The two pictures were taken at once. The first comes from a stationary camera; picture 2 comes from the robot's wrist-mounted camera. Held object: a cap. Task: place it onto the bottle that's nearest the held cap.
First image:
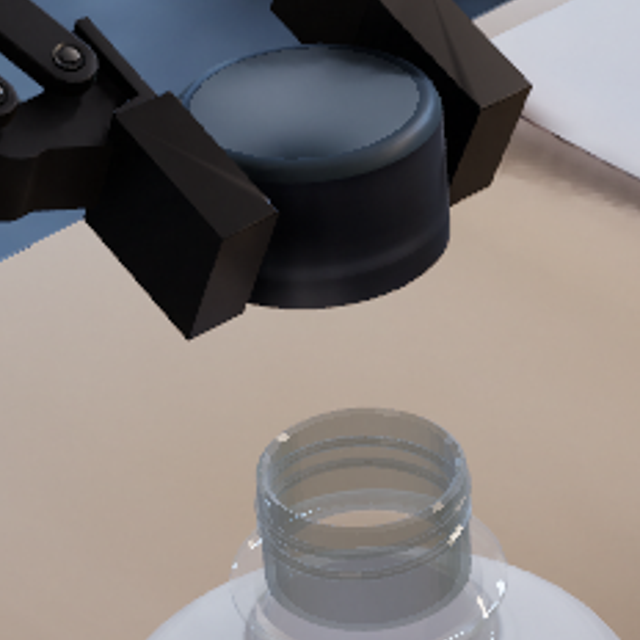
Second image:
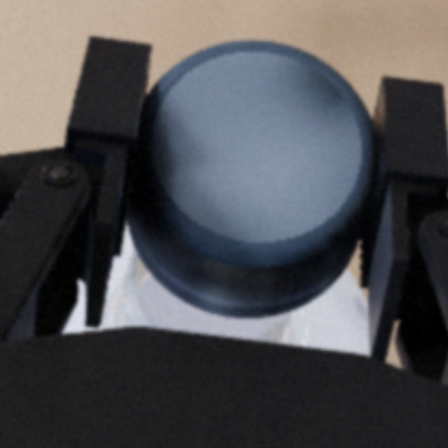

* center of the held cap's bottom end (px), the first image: (313, 239)
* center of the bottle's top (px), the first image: (360, 466)
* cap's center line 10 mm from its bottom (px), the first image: (308, 162)
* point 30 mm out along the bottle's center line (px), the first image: (345, 251)
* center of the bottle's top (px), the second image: (212, 275)
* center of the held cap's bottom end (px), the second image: (245, 205)
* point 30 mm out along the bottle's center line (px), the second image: (235, 181)
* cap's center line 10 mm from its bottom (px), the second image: (251, 171)
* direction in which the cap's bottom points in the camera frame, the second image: [-0.12, 0.54, 0.83]
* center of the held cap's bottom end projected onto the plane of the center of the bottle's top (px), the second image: (221, 299)
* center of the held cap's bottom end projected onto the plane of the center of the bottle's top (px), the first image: (330, 459)

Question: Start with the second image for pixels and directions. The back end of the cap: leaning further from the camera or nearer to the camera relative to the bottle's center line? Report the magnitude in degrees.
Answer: 2° nearer

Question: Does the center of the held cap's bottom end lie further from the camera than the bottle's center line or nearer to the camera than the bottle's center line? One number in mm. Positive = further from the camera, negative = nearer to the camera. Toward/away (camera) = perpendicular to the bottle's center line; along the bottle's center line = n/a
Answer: -3.3

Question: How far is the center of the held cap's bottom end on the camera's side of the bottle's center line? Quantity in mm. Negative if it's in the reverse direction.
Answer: +3.3

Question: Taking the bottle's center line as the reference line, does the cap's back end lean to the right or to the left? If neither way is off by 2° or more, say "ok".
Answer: ok

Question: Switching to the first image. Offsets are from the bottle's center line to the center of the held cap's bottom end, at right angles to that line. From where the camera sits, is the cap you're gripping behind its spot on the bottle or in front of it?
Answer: Behind

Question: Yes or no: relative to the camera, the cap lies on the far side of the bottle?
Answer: Yes
